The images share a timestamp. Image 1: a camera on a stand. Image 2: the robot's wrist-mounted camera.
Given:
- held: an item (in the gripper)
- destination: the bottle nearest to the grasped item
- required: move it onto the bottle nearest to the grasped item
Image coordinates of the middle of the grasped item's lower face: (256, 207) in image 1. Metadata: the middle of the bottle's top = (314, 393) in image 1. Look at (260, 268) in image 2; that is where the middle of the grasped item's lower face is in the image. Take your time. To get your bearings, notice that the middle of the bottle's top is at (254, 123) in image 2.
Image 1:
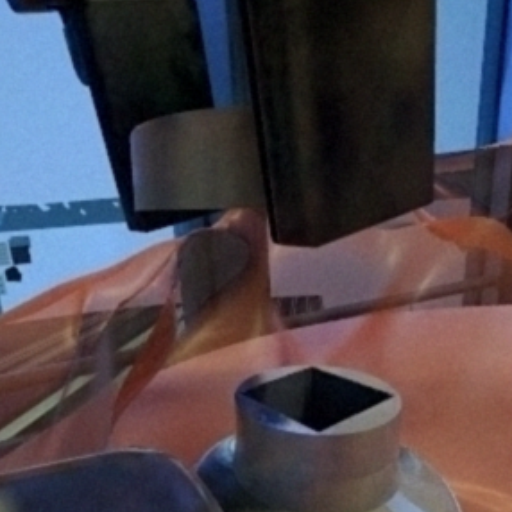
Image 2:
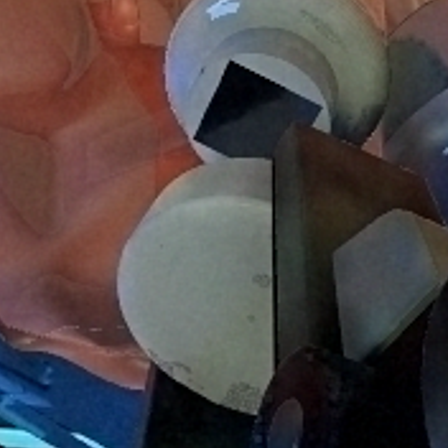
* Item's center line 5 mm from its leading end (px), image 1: (257, 175)
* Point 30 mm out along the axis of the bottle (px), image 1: (316, 235)
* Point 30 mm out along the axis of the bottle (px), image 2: (221, 204)
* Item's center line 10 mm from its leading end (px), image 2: (246, 313)
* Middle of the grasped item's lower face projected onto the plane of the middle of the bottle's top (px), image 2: (288, 159)
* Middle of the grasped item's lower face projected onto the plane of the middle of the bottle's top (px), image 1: (262, 402)
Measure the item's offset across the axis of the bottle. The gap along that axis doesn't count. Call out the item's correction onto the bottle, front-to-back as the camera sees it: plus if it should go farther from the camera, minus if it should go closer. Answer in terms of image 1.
+4.1 mm
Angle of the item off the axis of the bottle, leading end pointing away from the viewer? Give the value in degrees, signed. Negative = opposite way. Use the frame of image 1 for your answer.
-1
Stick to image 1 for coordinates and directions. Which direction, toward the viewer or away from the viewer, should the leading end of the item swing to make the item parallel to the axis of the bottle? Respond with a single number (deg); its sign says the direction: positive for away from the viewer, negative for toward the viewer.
1
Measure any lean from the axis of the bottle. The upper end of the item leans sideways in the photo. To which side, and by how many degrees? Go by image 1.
Right, 2°
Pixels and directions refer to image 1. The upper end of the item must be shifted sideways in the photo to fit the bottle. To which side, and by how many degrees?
Left, 2°
